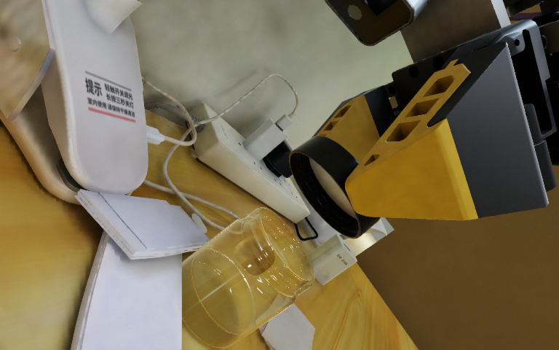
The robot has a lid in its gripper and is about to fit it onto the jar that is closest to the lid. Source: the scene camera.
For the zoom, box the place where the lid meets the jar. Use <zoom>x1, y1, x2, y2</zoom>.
<zoom>180, 90, 410, 320</zoom>
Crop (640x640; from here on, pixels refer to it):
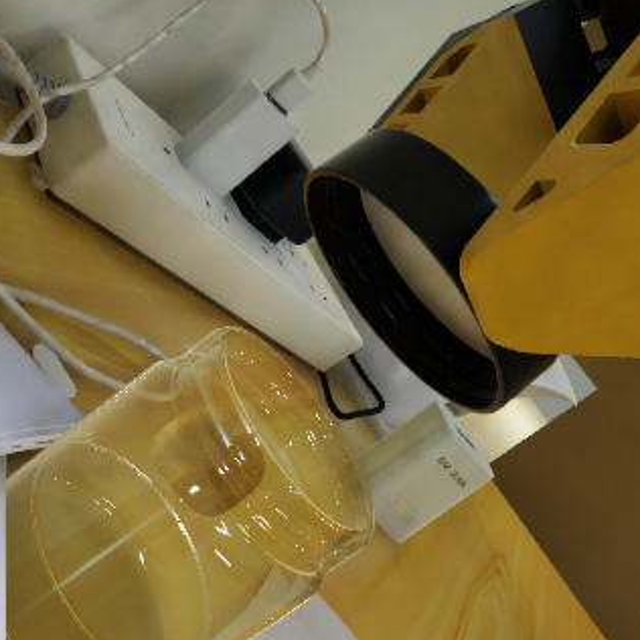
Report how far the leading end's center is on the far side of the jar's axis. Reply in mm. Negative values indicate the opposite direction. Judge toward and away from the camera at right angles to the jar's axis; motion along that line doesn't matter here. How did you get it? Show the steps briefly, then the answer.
Leading end at (391, 296), jar at (299, 426)
Gap along the axis ≈ 27.7 mm
Pushed straight on, it lands at (265, 391)
Its miss has a component of 7.4 px toward the camera
Scale that way ≈ 1.68 px/mm
Offset = 7.4 / 1.68 = 4.4 mm
So: -4.4
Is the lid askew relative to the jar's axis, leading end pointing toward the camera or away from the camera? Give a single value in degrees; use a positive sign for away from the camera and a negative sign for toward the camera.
-24
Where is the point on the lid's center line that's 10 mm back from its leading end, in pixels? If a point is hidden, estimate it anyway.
(436, 262)
